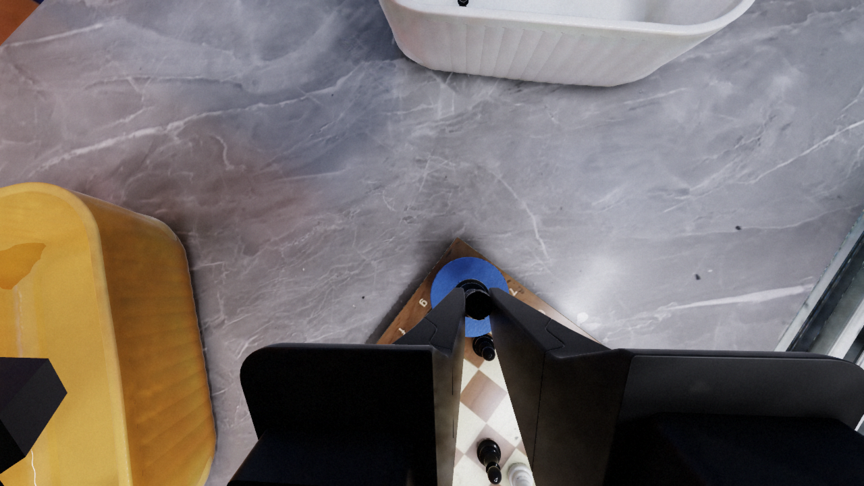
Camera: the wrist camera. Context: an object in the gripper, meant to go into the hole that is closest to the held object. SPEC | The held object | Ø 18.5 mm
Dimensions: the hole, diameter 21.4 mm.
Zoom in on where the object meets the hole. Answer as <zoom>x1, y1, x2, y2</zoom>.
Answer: <zoom>410, 250, 510, 350</zoom>
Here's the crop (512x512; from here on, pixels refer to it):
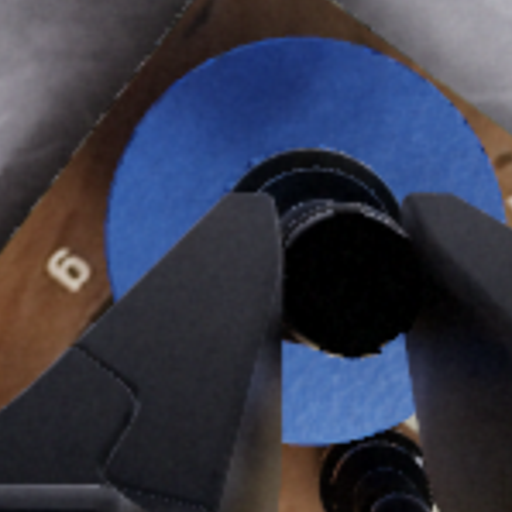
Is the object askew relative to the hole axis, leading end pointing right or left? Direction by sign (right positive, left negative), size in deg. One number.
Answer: 0
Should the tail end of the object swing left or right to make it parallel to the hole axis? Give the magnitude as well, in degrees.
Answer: 0 deg
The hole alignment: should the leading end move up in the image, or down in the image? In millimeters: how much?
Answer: Down, 2 mm
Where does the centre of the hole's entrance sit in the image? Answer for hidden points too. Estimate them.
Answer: [305, 237]
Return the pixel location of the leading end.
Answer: [309, 243]
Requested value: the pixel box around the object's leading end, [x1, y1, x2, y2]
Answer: [213, 147, 406, 342]
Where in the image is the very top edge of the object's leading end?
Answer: [308, 147]
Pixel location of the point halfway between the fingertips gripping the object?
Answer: [321, 254]
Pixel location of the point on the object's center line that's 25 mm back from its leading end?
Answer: [345, 279]
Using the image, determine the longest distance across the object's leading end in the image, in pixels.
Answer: 196 px
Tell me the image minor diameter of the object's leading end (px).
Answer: 190 px
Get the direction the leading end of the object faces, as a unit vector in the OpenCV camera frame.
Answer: [0.04, 0.11, 0.99]
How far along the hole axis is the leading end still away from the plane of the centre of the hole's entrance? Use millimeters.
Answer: Can't tell exactly from nearly end-on: about 20 to 37 mm. A side view would settle it.
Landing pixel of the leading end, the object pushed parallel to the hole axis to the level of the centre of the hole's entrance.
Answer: [285, 220]
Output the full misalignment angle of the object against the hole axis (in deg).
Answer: 0 deg
